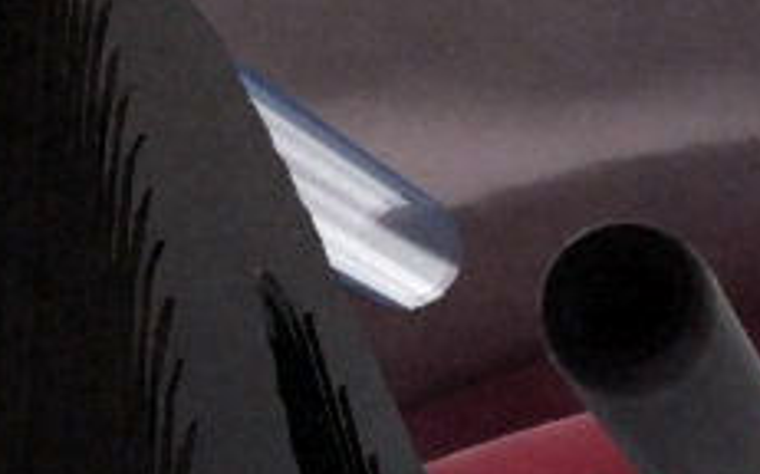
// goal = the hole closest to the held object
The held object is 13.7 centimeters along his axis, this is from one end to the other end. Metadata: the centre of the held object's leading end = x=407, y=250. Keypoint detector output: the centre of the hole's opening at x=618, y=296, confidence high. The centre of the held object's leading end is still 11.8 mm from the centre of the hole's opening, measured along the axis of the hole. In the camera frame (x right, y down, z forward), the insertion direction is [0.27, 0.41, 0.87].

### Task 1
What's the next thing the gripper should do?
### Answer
Tilt the held object's back end 11° toward the top of the picture, pivoting on its leading end. Move the held object 7.8 mm right and 1.2 mm toward the top of the picture. Then push it straight in.
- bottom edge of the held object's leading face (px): x=409, y=307
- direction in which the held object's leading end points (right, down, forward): [0.25, 0.23, 0.94]
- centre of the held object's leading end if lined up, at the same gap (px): x=563, y=211
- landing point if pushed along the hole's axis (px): x=472, y=332
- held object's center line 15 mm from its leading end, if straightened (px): x=309, y=128
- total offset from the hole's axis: 7.9 mm
